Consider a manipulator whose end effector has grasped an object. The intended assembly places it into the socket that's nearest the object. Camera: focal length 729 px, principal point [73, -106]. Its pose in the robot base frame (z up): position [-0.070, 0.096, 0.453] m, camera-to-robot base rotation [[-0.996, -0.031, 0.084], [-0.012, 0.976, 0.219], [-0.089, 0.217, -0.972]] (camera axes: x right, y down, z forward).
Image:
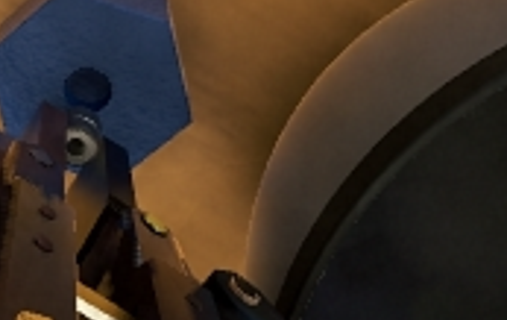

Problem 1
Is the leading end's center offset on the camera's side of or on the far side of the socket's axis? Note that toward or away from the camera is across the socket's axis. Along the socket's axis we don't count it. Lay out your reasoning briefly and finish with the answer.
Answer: Leading end at [79, 125], socket at [87, 90]
Gap along the axis ≈ 12.5 mm
Pushed straight in, it lands at [83, 101]
Its miss has a component of 11.1 px away from the camera
Scale that way ≈ 3.38 px/mm
Offset = 11.1 / 3.38 = 3.3 mm
Final answer: far side
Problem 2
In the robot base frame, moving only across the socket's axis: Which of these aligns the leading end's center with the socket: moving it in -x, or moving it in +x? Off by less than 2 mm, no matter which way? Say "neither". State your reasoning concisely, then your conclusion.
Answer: Move right ≈ 0.6 mm, along [-0.99, 0.12, 0.00]
Move away from the camera ≈ -3.3 mm, along [0.12, 0.99, 0.00]
x: 0.6 × -0.99 + -3.3 × 0.12 = -1.0 mm
Final answer: neither
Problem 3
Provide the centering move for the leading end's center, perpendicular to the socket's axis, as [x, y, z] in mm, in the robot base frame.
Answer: [-1.0, -3.2, 0.0]
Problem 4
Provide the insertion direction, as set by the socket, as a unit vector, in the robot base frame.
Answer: [0.00, 0.00, -1.00]
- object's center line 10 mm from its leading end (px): [76, 147]
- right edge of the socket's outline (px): [112, 94]
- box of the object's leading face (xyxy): [58, 105, 101, 145]
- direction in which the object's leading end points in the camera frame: [0.10, -0.22, 0.97]
